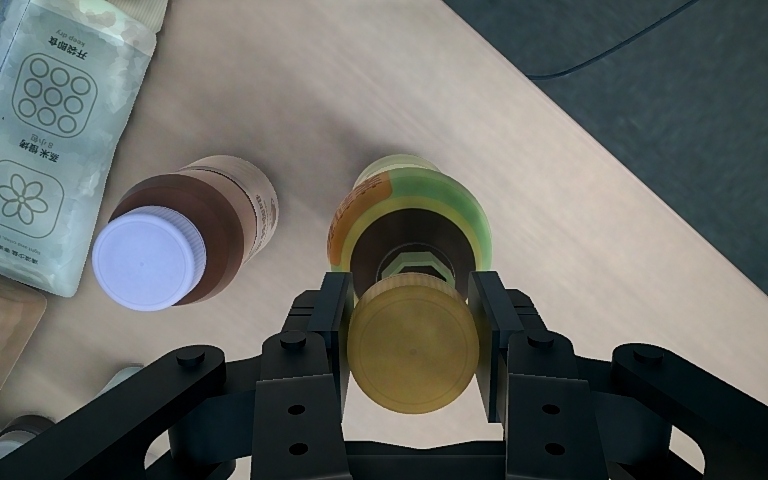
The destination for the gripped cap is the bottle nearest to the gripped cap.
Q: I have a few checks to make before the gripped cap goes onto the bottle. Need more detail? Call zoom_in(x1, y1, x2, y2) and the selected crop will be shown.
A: zoom_in(290, 140, 600, 450)
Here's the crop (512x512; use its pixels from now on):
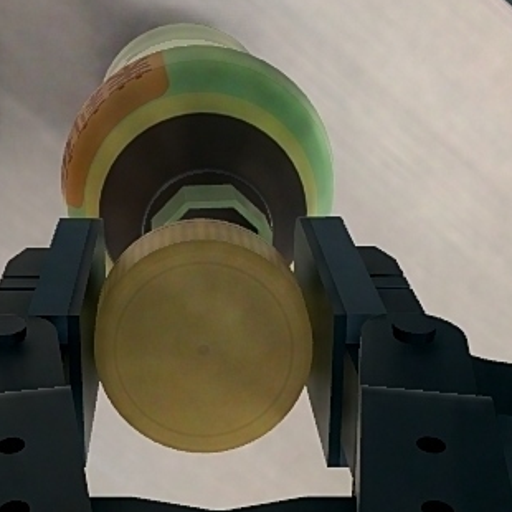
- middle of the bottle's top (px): (212,258)
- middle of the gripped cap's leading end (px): (200,319)
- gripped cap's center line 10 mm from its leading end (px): (202,337)
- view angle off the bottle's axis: 19°
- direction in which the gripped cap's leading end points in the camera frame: [0.02, -0.10, 0.99]
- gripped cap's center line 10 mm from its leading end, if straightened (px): (204,345)
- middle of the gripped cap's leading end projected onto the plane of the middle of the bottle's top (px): (187,224)
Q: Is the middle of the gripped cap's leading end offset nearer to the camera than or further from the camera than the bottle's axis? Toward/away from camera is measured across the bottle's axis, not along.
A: nearer
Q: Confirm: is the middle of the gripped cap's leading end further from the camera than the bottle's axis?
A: no
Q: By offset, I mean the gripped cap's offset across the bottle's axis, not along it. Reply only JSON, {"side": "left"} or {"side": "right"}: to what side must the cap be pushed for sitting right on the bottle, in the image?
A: {"side": "right"}
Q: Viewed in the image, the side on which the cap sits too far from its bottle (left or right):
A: Left
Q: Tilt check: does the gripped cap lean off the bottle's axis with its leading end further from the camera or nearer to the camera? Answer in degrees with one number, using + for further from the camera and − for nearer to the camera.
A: 8
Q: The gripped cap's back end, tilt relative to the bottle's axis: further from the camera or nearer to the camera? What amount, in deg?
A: nearer, 8°
